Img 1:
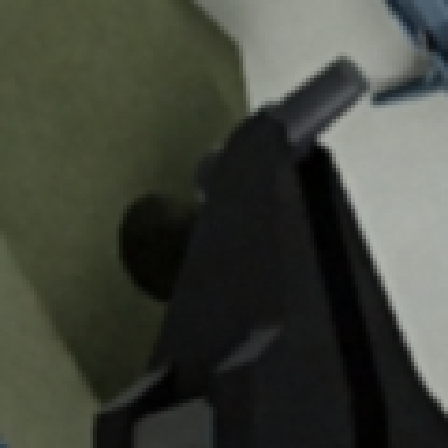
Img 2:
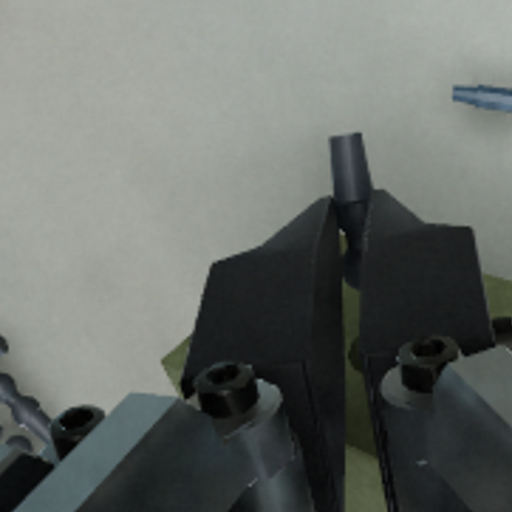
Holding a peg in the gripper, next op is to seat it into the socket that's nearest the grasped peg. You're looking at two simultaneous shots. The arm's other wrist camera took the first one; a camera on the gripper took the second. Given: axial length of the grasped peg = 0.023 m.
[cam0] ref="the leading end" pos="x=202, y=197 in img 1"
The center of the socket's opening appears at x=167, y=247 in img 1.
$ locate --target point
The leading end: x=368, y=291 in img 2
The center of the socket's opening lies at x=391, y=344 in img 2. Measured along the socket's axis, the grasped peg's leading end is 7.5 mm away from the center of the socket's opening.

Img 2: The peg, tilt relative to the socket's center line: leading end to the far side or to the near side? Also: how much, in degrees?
22 degrees to the near side

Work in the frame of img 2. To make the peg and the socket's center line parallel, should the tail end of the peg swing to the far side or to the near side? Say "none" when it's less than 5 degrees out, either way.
near side

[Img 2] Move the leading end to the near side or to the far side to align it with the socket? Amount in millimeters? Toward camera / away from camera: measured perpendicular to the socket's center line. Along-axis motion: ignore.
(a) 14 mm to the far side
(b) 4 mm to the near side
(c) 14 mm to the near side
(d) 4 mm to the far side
b

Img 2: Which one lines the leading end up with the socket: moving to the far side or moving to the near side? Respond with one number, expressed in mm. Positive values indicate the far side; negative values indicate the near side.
-4

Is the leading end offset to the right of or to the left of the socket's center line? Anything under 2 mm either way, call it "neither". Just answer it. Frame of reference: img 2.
neither

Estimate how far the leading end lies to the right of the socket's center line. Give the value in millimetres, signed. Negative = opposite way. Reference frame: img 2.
0

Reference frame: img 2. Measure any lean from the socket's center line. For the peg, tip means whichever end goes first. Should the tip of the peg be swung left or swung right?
It should be swung right.

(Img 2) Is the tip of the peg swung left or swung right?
It's swung left.
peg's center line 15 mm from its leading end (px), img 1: x=299, y=119
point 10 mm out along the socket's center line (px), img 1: x=219, y=227
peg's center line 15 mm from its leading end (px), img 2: x=353, y=189
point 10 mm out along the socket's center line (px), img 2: x=371, y=291
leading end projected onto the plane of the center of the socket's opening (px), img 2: x=383, y=330
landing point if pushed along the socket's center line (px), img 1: x=164, y=213
